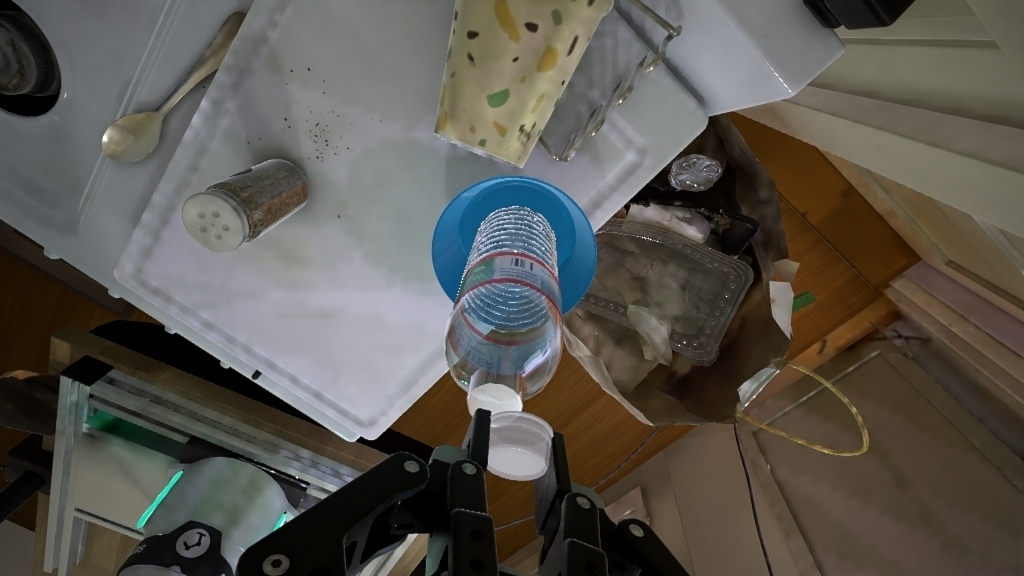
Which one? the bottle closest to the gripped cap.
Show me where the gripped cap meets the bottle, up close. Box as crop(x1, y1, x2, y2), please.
crop(430, 350, 600, 520)
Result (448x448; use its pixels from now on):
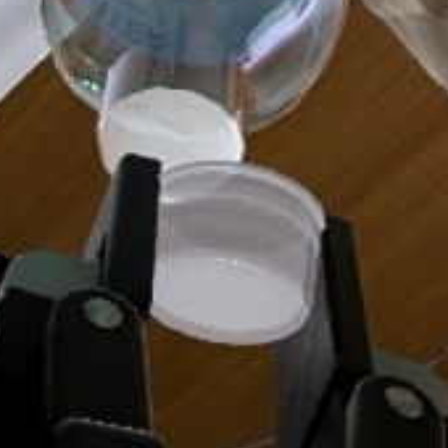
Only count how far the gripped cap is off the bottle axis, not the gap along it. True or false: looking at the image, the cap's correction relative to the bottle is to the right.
False
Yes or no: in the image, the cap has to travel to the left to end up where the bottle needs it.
Yes
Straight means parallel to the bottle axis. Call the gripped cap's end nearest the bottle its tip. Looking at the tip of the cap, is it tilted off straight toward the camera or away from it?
Toward
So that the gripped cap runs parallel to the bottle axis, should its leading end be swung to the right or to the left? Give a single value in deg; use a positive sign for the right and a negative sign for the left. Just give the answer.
-3
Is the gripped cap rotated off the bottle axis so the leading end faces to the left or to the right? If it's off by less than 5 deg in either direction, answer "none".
none
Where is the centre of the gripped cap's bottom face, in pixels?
[234, 212]
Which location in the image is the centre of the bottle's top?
[170, 146]
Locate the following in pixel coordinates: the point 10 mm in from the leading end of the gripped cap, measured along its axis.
[225, 272]
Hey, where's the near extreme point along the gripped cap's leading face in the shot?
[240, 161]
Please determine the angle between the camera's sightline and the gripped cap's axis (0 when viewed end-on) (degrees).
59 deg
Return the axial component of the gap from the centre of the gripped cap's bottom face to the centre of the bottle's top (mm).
14.1 mm
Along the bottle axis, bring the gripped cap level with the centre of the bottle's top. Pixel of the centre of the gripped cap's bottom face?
[238, 151]
